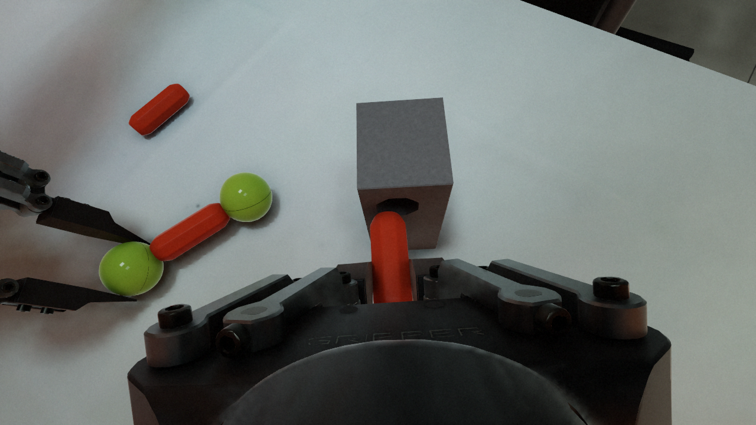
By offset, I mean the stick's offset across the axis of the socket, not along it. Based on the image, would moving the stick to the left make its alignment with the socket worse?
Yes
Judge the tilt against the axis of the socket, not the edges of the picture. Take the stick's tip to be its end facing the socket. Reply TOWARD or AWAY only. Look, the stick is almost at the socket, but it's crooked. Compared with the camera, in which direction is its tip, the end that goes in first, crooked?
AWAY
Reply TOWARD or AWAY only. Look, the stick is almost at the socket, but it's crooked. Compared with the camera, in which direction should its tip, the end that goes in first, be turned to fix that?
TOWARD
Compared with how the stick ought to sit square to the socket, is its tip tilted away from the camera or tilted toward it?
Away from the camera
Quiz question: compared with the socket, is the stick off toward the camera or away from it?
Away from it
